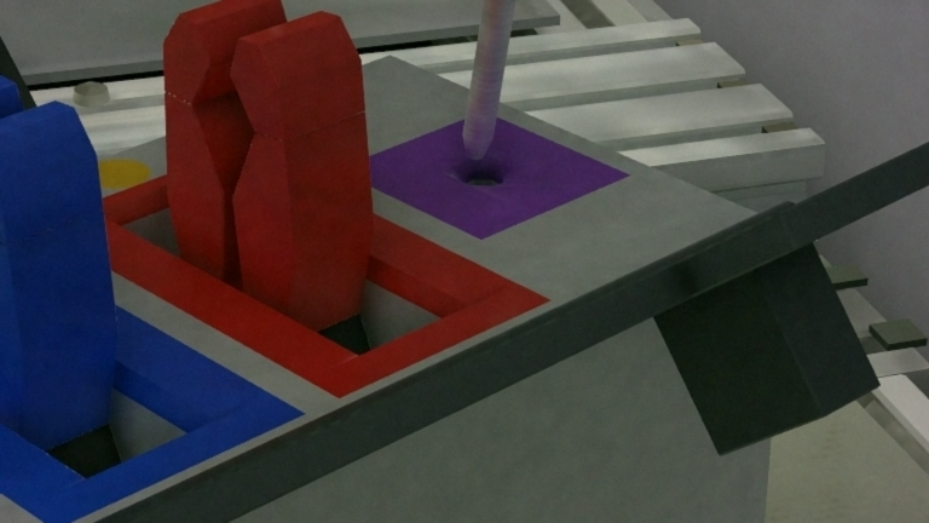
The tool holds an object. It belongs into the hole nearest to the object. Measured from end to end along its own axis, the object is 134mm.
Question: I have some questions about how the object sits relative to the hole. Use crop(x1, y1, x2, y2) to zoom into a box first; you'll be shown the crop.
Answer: crop(370, 0, 640, 270)
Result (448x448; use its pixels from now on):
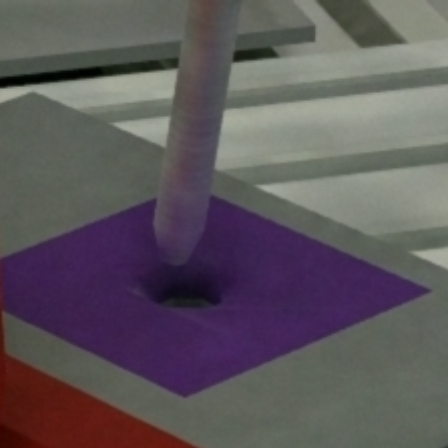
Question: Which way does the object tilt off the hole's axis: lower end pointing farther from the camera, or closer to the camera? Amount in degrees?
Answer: 9° farther
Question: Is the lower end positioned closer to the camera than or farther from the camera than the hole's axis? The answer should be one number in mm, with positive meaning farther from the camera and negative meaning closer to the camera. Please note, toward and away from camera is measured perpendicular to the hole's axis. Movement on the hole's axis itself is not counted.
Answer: 2.7
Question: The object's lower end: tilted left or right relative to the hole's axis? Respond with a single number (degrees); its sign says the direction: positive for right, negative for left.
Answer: -7
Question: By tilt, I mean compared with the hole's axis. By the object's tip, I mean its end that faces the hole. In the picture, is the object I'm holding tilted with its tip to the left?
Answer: Yes
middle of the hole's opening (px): (187,286)
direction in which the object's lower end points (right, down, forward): [-0.13, 0.80, 0.59]
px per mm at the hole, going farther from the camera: 4.4
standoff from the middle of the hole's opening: 1.5 mm
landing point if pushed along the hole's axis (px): (173,273)
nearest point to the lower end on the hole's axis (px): (187,271)
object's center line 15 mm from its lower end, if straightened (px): (175,119)
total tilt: 11°
